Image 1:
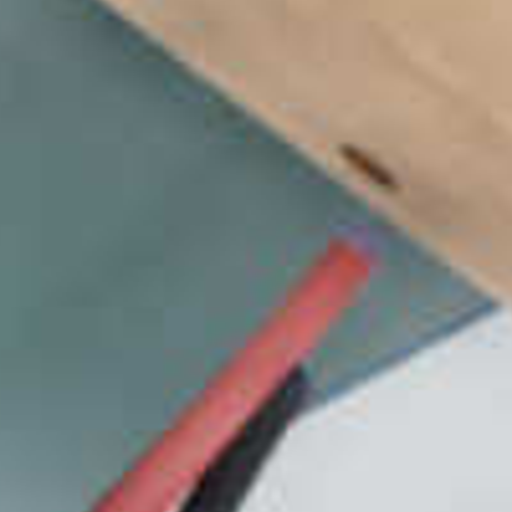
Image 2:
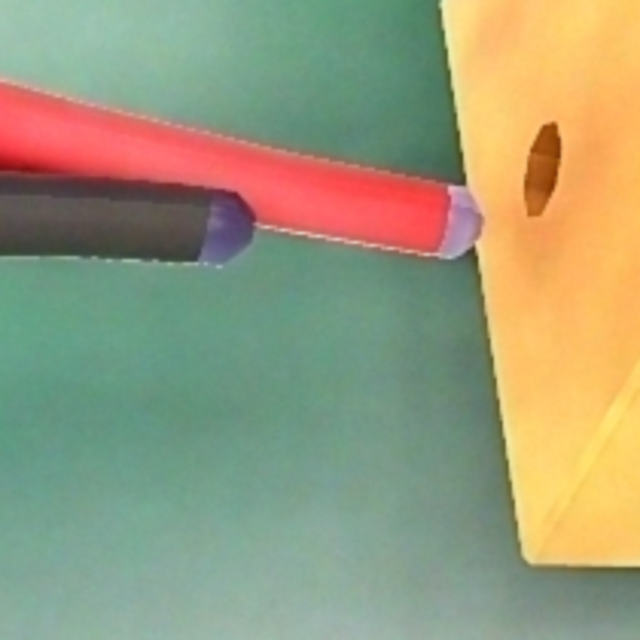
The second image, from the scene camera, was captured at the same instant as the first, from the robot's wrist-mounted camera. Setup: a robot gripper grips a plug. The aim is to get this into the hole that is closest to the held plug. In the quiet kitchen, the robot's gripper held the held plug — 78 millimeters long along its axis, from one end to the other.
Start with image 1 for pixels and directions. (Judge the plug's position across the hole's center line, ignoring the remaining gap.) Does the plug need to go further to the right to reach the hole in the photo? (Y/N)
N
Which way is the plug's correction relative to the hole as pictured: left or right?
Left
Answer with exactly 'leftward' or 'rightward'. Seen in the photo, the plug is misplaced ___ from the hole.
rightward
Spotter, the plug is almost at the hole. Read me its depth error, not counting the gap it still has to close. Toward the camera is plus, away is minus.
-3.2 mm
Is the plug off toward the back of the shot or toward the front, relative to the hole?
Toward the back
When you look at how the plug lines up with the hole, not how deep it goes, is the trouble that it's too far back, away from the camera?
Yes
